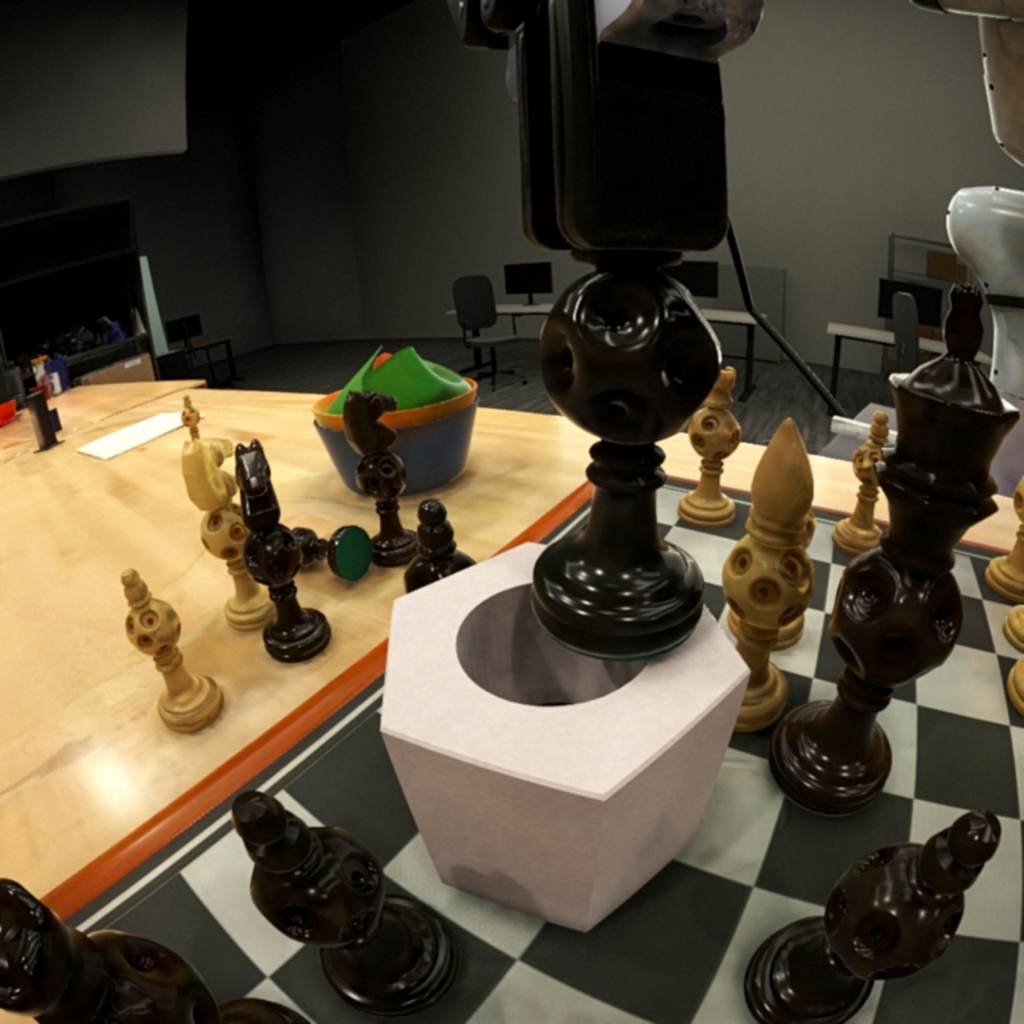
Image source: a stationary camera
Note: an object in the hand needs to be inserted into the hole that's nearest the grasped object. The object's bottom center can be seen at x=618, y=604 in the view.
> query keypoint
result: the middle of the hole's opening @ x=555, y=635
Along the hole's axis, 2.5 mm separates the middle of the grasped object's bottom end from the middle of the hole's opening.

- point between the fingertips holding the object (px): x=618, y=239
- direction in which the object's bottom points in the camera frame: [0.05, 0.89, 0.45]
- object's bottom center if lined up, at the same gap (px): x=555, y=624
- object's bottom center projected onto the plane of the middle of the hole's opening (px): x=617, y=615
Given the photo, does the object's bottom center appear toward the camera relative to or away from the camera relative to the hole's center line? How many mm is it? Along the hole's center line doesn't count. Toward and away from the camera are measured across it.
away, 6 mm
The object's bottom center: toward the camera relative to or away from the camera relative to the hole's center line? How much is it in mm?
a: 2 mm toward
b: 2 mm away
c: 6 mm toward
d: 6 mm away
d
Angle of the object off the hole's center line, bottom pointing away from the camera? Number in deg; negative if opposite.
0
